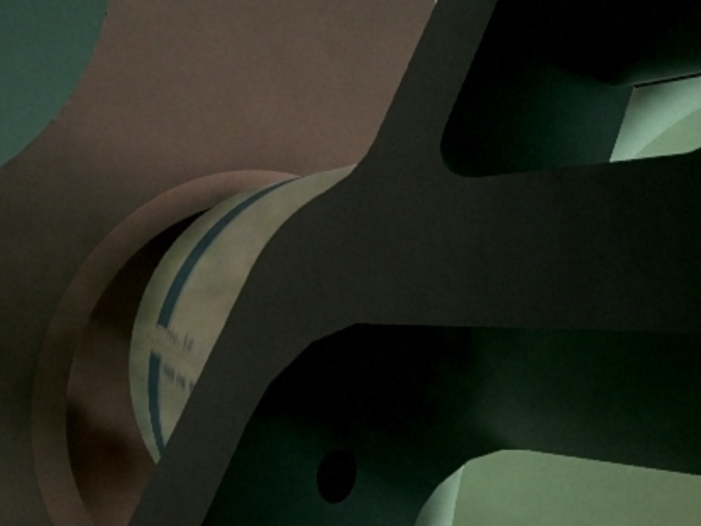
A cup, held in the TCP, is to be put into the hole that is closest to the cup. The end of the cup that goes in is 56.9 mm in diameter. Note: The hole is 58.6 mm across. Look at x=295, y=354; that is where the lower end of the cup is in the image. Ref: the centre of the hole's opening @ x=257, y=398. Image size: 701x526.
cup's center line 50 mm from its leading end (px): x=519, y=433
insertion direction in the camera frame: [-0.49, 0.01, 0.87]
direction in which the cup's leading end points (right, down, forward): [-0.44, -0.02, 0.90]
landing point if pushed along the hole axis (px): x=286, y=352
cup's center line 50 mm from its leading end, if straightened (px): x=540, y=415
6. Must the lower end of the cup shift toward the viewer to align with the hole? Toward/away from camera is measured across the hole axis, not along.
yes
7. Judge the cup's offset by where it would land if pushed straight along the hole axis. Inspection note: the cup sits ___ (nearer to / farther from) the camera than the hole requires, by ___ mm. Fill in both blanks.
Farther from, 2.7 mm
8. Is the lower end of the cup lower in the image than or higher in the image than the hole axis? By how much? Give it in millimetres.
higher, 7.7 mm
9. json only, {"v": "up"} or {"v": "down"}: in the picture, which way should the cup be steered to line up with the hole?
{"v": "down"}
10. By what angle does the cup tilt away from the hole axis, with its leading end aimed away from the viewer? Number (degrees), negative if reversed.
+3
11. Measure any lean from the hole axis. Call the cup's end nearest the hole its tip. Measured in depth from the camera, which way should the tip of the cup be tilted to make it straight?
Toward the camera
